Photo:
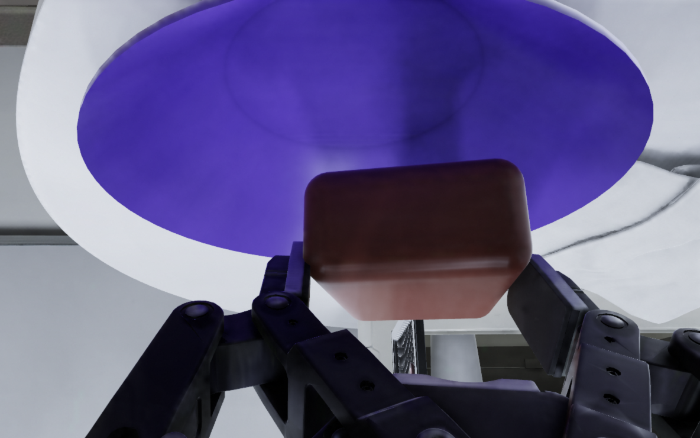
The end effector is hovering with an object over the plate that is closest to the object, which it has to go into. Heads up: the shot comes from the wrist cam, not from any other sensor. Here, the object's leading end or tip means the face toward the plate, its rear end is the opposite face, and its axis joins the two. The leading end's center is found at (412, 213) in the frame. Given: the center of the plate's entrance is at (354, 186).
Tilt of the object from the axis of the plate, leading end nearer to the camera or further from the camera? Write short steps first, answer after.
If it were straight, the object would be seen about 68° from end-on
It's seen about 70° from end-on
Its rear end leans 70 - 68 = 2° further from the camera, so its leading end points nearer to the camera
So: nearer
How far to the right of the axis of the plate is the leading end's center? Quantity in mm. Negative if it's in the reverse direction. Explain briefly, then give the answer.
Leading end at (412, 213), plate at (354, 186)
Gap along the axis ≈ 12.4 mm
Pushed straight in, it lands at (410, 184)
Its miss has a component of 56.3 px to the right
Scale that way ≈ 2.54 px/mm
Offset = 56.3 / 2.54 = 22.2 mm
So: +22.2
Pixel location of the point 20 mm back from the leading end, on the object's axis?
(415, 264)
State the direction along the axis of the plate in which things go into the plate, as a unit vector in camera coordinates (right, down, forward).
[0.00, -0.94, 0.34]
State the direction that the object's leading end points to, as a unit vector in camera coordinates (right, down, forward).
[0.00, -0.95, 0.30]
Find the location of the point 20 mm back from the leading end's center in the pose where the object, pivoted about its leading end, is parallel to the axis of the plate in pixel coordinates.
(415, 263)
